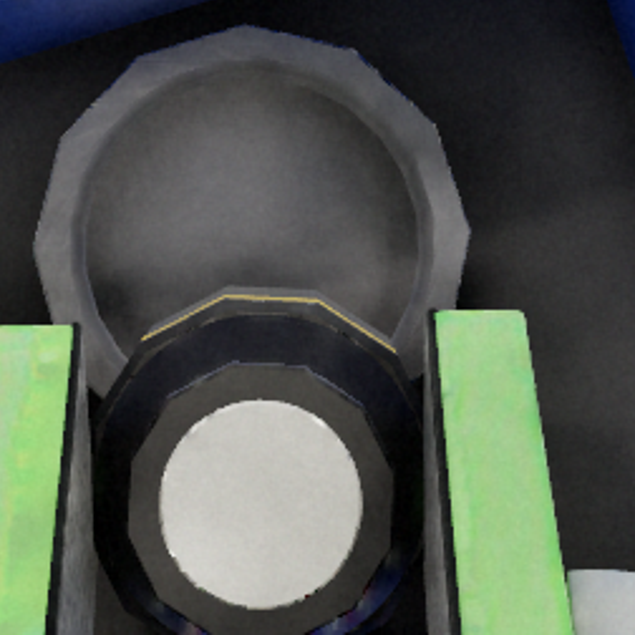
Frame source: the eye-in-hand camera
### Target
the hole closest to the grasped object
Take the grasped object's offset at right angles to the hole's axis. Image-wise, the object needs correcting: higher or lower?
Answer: Higher
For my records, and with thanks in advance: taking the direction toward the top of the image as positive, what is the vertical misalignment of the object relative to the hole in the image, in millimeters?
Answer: -18.1 mm
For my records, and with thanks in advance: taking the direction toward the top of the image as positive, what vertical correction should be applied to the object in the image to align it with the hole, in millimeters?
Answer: +18.1 mm
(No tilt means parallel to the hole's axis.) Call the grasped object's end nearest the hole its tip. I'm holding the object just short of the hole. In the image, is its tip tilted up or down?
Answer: Up
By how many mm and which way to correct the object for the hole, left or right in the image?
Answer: 1.2 mm left
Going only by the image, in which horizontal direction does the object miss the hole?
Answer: Rightward
